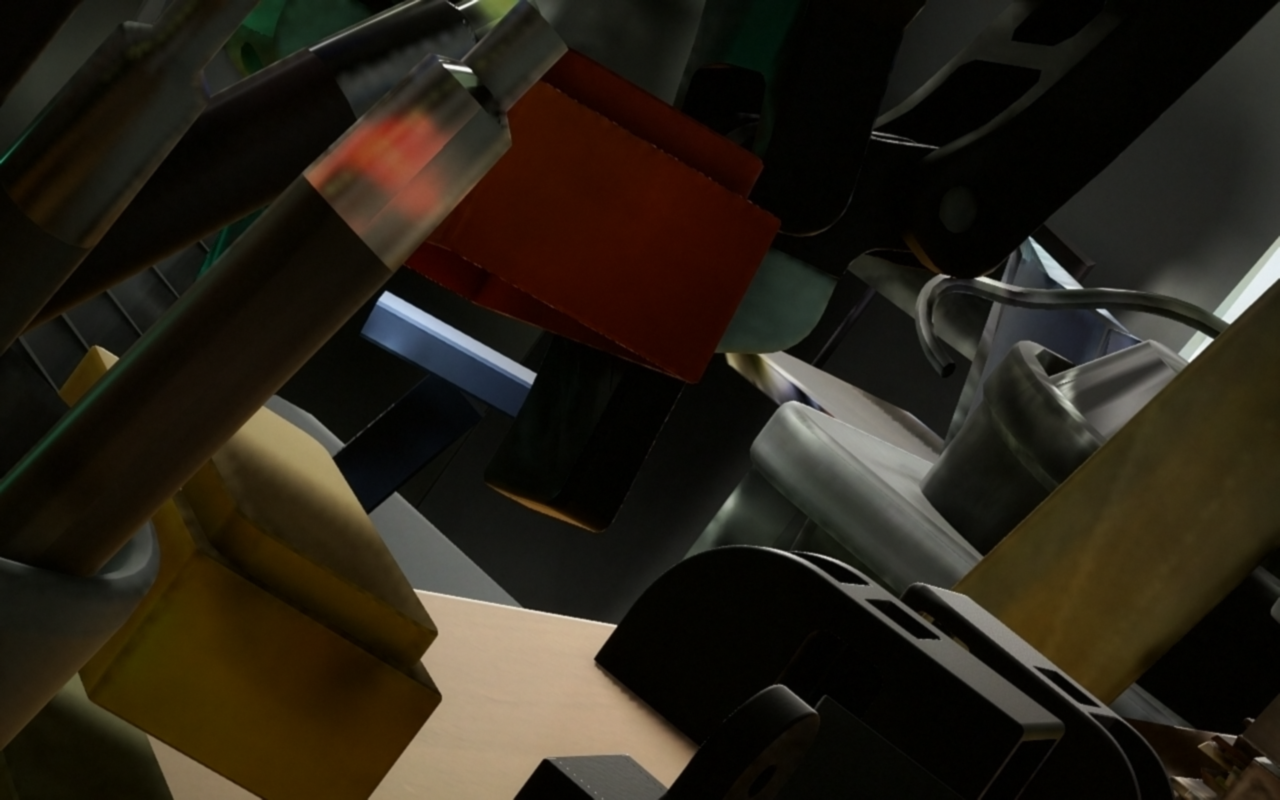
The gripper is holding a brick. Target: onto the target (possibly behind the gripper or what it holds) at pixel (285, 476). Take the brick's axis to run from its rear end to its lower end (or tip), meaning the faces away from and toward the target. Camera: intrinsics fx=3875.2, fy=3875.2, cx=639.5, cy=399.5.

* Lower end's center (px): [461, 277]
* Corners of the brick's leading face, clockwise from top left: [249, 180], [440, 244], [698, 386], [480, 306]
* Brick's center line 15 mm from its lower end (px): [526, 154]
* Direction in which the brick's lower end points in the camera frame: [-0.46, 0.89, -0.05]
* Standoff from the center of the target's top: 29.0 mm
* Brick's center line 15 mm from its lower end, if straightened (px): [544, 165]
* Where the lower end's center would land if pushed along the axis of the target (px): [304, 493]
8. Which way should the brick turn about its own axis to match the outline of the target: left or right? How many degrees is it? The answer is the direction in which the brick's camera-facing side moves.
1° right
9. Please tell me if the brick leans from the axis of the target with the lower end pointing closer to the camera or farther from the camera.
Closer
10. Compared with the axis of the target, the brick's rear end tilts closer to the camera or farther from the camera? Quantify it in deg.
10° farther
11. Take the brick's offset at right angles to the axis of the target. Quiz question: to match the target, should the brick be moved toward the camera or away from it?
Away from it
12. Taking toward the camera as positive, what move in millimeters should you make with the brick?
-1.7 mm
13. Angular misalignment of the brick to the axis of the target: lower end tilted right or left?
Right
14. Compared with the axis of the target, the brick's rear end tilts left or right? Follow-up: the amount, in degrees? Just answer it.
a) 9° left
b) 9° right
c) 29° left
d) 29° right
a
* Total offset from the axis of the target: 3.2 mm
